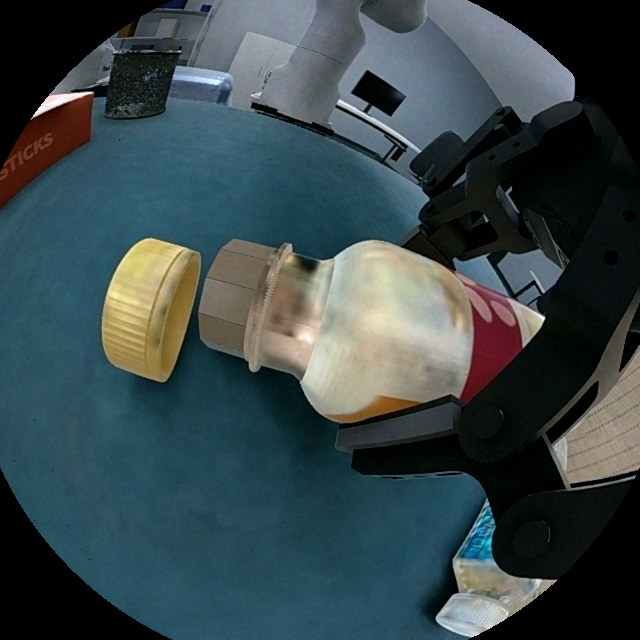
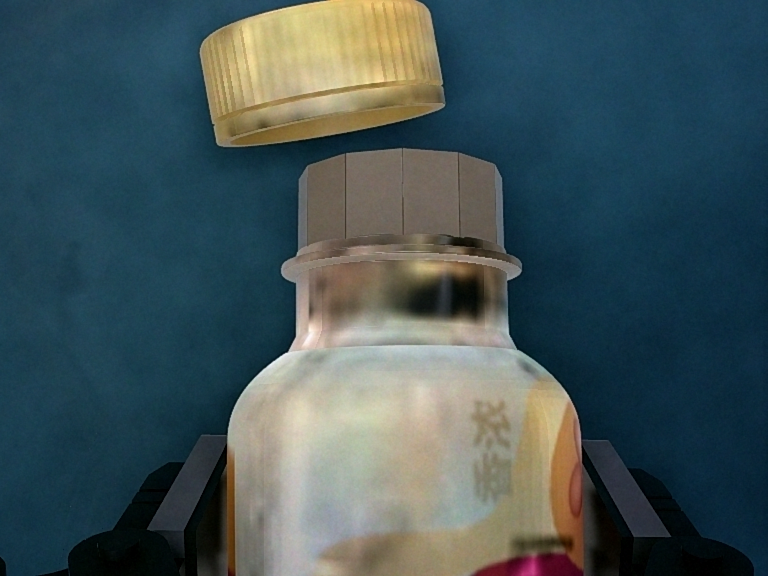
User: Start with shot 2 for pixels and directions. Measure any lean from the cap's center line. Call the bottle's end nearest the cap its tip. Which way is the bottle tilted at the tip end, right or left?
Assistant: Right

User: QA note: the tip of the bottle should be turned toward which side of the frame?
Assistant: Left

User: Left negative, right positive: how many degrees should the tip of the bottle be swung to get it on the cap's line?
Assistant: -9°

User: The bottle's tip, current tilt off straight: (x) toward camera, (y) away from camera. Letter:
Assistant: y

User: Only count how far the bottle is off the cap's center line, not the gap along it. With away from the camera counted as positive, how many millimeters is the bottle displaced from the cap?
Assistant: -4.5 mm

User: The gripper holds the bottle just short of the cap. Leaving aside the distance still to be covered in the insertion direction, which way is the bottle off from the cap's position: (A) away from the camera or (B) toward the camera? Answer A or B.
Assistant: B

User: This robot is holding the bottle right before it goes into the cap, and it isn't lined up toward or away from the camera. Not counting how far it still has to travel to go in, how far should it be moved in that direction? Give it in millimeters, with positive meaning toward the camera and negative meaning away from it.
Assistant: -4.5 mm

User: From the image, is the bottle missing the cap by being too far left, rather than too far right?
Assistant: No

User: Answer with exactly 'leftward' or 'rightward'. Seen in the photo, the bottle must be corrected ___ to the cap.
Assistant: leftward

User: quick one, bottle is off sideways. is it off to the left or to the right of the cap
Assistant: to the right
